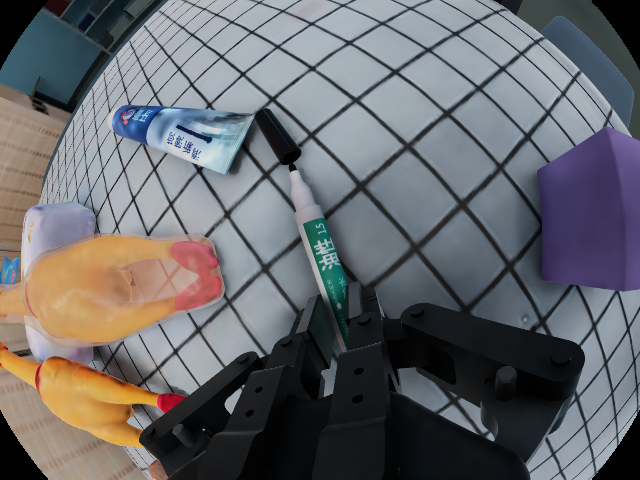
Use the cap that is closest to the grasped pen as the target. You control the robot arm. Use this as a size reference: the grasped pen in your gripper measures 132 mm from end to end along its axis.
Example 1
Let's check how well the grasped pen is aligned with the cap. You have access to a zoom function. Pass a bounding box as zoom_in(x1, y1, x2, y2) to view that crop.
zoom_in(230, 110, 330, 210)
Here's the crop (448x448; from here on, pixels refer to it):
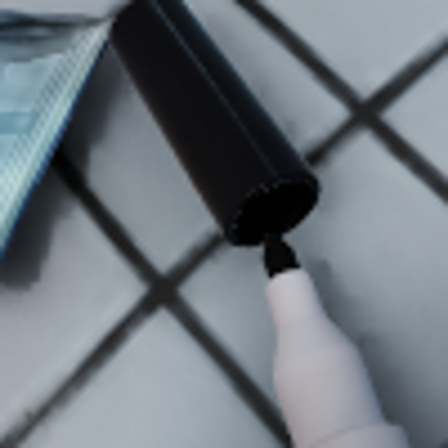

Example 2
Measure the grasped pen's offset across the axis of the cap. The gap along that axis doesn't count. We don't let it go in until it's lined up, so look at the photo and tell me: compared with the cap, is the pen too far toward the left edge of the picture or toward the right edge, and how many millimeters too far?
Toward the left edge, 2.0 mm

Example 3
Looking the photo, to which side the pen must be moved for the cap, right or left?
Right

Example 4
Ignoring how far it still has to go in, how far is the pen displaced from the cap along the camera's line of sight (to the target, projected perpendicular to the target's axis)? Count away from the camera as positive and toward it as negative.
-2.2 mm

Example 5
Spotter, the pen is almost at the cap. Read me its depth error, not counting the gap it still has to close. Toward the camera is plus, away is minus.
+2.2 mm
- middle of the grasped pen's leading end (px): (271, 235)
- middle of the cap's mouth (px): (274, 212)
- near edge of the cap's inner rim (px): (261, 193)
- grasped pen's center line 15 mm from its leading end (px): (305, 333)
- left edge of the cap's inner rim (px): (236, 237)
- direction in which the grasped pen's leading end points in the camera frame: [-0.33, -0.93, 0.16]
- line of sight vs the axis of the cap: 60°
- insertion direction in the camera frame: [-0.52, -0.84, 0.18]
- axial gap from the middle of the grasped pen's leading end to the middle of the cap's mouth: 0.0040 m
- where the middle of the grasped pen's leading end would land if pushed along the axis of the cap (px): (257, 214)
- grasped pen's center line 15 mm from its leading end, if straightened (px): (327, 321)
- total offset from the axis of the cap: 0.0030 m
